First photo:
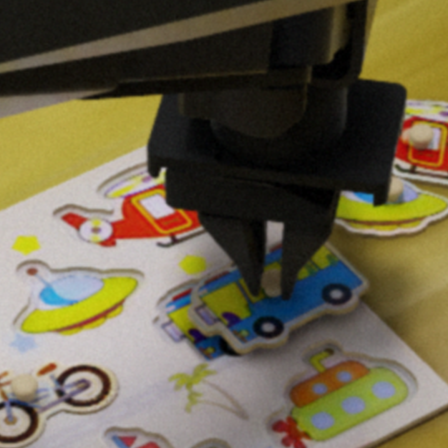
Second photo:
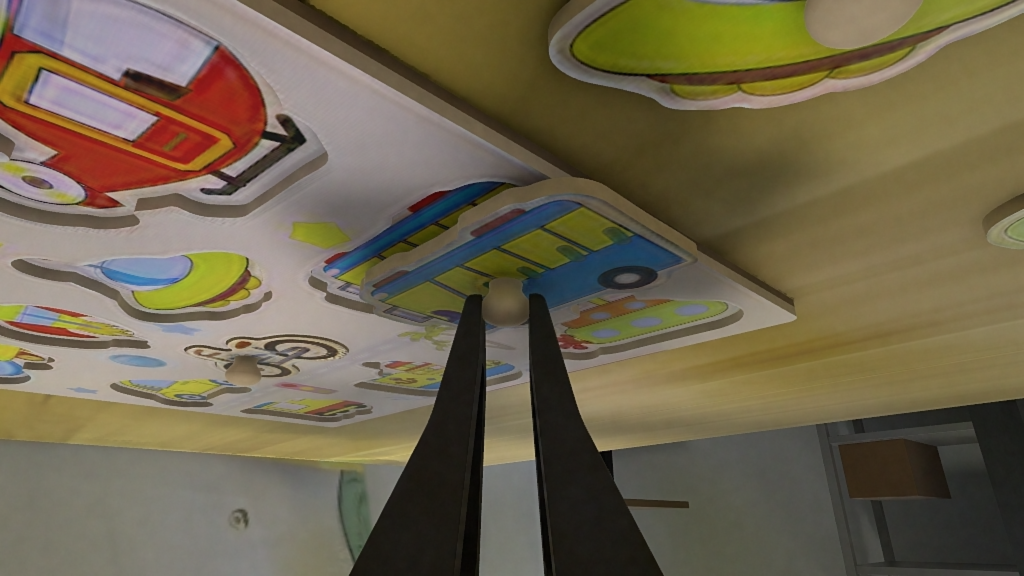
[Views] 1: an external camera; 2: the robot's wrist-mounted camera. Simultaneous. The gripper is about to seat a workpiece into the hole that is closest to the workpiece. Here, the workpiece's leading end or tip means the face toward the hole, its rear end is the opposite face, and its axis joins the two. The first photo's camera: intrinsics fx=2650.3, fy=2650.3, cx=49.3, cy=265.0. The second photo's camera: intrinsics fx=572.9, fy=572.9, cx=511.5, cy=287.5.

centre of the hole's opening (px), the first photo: (240, 304)
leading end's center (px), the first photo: (274, 297)
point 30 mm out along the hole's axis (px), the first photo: (240, 258)
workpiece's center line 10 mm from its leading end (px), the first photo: (274, 282)
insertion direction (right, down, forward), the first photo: [0.05, 0.70, 0.72]
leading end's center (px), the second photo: (507, 273)
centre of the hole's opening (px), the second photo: (450, 273)
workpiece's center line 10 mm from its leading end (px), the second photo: (507, 312)
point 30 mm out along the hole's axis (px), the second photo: (446, 392)
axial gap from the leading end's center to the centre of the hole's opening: 2.4 mm
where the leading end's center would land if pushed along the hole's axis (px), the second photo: (507, 264)
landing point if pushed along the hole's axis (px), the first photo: (274, 301)
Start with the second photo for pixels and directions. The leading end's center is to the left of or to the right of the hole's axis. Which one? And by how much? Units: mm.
right, 13.9 mm
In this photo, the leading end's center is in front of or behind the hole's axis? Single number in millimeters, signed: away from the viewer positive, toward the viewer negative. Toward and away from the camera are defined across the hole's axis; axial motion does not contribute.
-6.0
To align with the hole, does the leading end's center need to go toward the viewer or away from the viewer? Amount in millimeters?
away, 6.0 mm
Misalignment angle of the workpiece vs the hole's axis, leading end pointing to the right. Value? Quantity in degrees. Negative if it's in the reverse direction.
0
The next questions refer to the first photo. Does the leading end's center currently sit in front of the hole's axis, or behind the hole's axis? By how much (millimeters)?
behind, 2.4 mm
